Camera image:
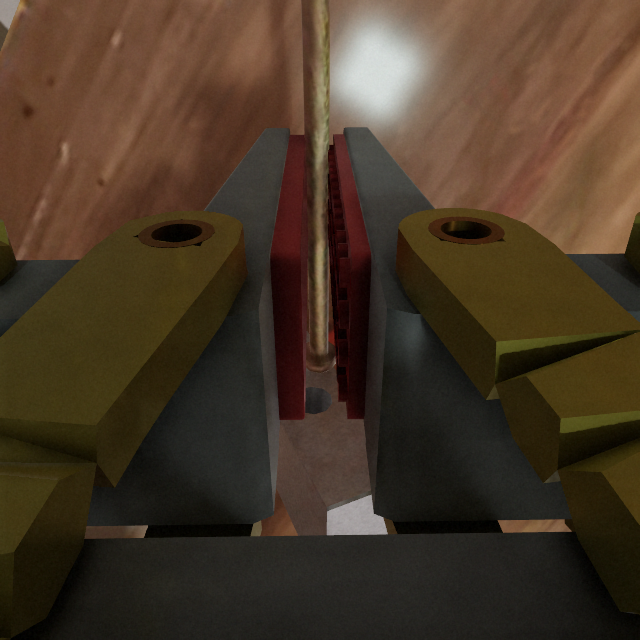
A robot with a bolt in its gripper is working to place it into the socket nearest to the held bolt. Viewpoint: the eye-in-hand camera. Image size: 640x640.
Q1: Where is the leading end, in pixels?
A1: (319, 362)
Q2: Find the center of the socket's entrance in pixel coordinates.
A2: (312, 400)
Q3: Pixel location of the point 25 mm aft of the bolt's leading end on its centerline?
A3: (318, 283)
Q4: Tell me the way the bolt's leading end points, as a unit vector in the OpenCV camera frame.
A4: [0.01, 0.75, 0.66]
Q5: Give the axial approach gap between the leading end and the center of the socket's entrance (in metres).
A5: 0.0120
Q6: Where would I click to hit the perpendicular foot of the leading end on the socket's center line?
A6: (312, 364)
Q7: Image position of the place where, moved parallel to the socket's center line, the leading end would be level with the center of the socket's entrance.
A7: (319, 398)
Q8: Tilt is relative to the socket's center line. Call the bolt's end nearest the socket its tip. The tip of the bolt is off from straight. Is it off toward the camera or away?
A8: away
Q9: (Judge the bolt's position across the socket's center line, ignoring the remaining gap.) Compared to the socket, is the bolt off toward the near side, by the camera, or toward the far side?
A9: Toward the far side, 0.7 mm.
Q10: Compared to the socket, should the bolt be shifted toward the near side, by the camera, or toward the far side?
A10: Toward the near side, 0.7 mm.
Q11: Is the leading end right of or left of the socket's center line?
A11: Right
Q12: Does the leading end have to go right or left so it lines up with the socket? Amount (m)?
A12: 0.0017 m left
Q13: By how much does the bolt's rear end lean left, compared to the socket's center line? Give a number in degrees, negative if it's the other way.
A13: 1
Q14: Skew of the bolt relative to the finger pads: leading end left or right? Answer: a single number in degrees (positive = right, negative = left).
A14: 0
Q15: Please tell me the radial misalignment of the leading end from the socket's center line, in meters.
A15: 0.0018
